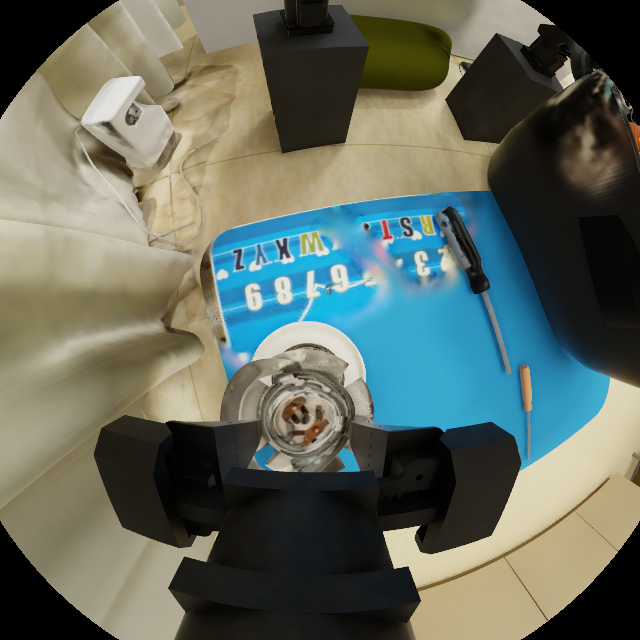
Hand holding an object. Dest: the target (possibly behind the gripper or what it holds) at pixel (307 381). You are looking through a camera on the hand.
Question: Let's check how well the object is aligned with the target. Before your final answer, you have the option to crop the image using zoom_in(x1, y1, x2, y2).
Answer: zoom_in(180, 310, 410, 540)
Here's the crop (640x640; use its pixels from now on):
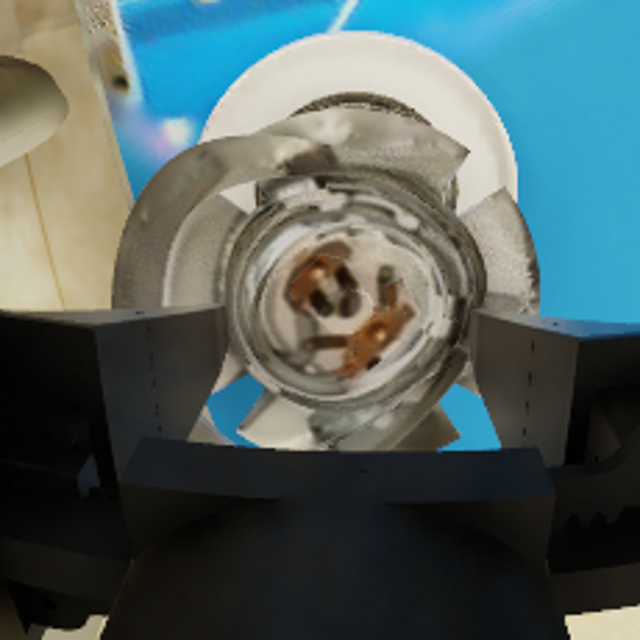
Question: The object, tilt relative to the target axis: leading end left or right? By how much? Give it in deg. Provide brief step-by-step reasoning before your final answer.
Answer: Leading end at [349, 298]
10 mm back along its center line: [348, 309]
If it were straight, that would be at [348, 317]
The difference has a component of 0.7 px left
At about 4.05 px/mm, that's 0.7 / 4.05 = 0.2 mm
Its tail end leans asin(0.2 / 10) = 1° that way, so its leading end points right
Answer: 1° right
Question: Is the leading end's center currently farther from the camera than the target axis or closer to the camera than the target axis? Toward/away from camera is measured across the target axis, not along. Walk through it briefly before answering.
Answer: Leading end at [349, 298], target at [354, 198]
Gap along the axis ≈ 51.3 mm
Pushed straight on, it lands at [352, 226]
Its miss has a component of 28.0 px farther from the camera
Scale that way ≈ 2.85 px/mm
Offset = 28.0 / 2.85 = 9.8 mm
Answer: farther
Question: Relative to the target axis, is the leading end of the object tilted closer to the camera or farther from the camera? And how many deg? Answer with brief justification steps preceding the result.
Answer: Leading end at [349, 298]
10 mm back along its center line: [348, 309]
If it were straight, that would be at [348, 317]
The difference has a component of 7.6 px closer to the camera
At about 3.46 px/mm, that's 7.6 / 3.46 = 2.2 mm
Its tail end leans asin(2.2 / 10) = 13° that way, so its leading end points farther from the camera
Answer: 13° farther
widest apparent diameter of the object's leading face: 376 px
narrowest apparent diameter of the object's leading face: 354 px
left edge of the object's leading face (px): [162, 284]
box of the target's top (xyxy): [191, 34, 517, 340]
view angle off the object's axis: 15°
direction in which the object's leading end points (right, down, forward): [-0.03, 0.12, 0.99]
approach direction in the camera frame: [-0.03, -0.11, 0.99]
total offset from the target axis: 9.8 mm
